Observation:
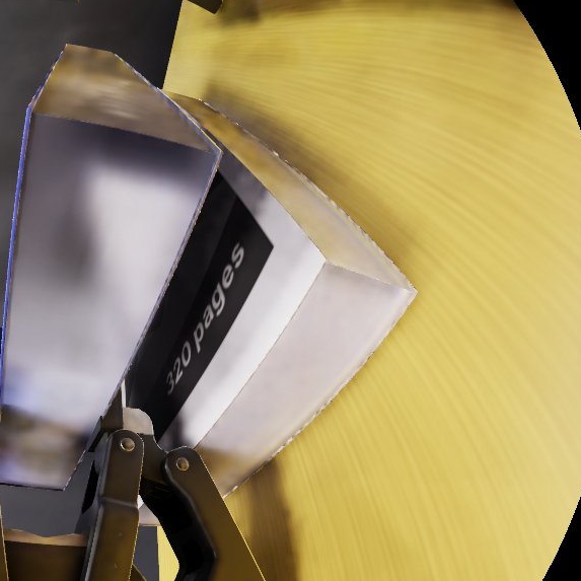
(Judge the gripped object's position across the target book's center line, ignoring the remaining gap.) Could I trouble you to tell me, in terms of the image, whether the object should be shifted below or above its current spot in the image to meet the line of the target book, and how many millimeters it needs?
Below, 15.4 mm
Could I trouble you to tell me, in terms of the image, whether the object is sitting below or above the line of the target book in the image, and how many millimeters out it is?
Above, 15.4 mm
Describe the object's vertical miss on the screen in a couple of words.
Too far up
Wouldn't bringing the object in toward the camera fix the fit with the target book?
No
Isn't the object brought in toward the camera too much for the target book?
Yes
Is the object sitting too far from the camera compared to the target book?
No
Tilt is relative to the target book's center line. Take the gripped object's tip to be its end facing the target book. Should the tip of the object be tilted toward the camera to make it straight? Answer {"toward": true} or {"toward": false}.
{"toward": true}
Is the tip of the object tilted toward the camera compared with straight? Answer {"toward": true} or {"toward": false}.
{"toward": false}
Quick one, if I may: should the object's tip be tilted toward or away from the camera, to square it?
Toward
